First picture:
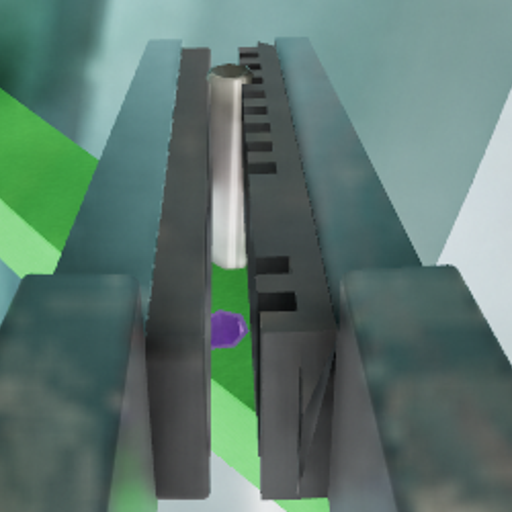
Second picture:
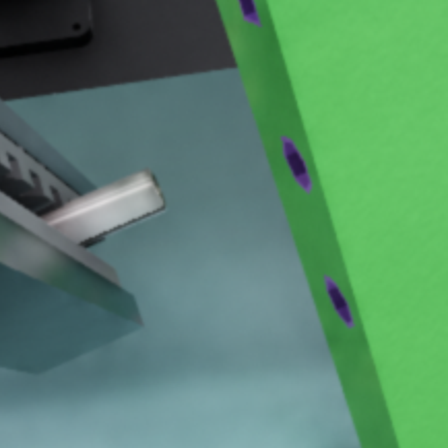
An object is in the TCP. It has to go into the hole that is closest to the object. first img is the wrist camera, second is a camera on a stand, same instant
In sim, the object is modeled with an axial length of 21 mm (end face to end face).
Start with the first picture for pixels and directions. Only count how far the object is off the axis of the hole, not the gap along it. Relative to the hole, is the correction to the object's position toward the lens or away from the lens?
Away from the lens
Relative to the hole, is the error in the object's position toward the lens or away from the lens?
Toward the lens
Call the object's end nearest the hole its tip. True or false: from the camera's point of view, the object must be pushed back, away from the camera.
True
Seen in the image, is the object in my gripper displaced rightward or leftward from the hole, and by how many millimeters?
Rightward, 2.4 mm
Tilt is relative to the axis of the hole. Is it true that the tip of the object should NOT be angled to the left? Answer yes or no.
yes
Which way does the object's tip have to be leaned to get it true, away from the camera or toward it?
Away
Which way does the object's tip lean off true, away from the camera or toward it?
Toward
